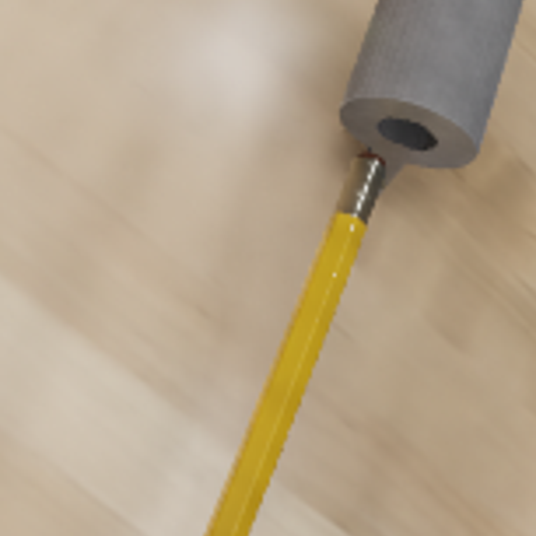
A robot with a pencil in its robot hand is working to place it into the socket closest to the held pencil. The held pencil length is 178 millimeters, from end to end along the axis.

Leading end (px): (372, 158)
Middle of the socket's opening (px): (407, 134)
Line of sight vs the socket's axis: 66 deg
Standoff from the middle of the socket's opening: 7 mm
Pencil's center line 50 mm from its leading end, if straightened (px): (291, 392)
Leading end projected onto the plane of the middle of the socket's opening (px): (382, 128)
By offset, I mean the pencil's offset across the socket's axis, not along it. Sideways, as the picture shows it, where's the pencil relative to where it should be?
Too far left
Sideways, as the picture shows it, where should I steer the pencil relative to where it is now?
Further right
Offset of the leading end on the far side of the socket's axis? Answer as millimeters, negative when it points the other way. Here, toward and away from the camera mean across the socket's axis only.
1
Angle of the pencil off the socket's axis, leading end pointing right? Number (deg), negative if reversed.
2
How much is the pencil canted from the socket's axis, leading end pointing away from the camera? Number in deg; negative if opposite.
5
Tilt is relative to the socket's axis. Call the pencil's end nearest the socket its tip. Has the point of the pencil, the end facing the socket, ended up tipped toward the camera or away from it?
Away from it
